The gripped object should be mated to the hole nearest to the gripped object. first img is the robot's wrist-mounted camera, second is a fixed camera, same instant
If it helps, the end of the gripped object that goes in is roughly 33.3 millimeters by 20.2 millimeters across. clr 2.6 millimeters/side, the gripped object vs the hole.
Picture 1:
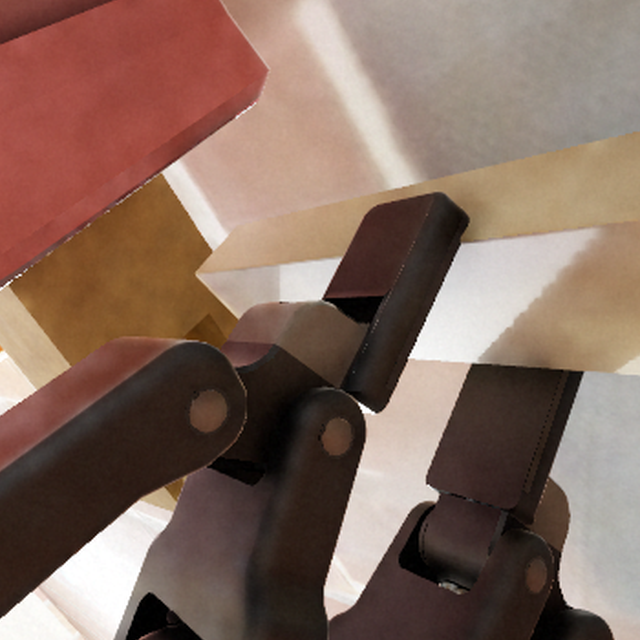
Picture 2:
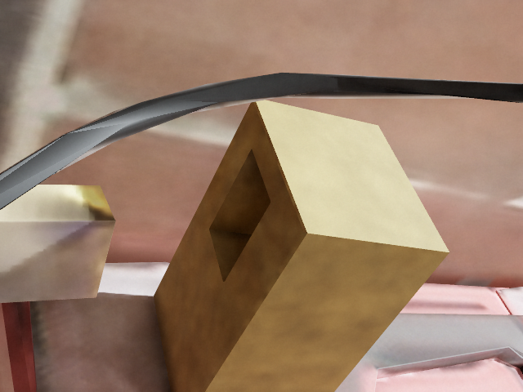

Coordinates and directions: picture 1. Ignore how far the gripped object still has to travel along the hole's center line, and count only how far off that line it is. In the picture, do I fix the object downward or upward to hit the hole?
Fix it downward in the picture.
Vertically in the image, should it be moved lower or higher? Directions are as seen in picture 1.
Lower
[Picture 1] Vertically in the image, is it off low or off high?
High
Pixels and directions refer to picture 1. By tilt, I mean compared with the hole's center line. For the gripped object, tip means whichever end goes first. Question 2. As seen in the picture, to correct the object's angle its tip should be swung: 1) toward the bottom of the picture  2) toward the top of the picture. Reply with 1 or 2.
1
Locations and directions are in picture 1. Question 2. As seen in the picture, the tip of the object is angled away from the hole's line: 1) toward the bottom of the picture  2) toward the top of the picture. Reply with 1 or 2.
2
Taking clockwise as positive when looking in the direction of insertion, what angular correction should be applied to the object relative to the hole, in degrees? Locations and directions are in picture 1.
9°
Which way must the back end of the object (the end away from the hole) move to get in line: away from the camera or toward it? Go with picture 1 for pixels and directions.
Away from the camera
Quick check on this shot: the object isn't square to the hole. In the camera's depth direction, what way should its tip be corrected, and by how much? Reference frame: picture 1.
Toward the camera, 7°
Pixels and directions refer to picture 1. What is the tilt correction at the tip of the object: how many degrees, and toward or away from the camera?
7° toward the camera
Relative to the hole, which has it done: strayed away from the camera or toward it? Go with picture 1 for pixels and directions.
toward
